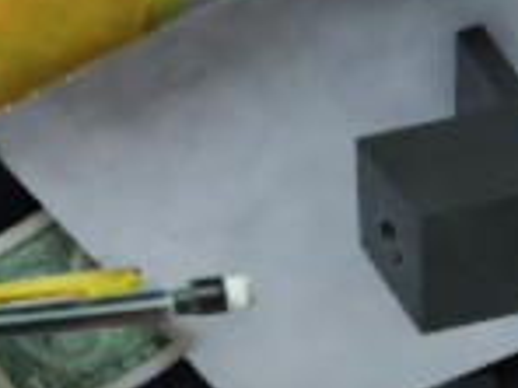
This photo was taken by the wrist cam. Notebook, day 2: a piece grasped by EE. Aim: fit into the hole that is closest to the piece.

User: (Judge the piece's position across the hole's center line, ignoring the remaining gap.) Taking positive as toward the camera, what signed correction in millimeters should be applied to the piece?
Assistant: -4 mm
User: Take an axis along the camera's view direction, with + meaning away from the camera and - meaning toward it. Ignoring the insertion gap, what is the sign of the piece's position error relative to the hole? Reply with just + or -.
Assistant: -
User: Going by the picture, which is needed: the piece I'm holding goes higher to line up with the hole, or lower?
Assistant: higher
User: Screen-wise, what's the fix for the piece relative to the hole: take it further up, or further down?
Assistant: Take it further up on the screen.
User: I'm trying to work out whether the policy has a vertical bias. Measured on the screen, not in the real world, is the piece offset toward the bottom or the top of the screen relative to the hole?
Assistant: Bottom
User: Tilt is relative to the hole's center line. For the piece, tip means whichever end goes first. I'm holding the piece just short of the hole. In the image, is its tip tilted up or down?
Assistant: Down
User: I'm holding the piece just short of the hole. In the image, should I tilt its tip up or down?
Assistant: Up
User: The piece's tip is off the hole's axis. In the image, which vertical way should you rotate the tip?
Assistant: Up
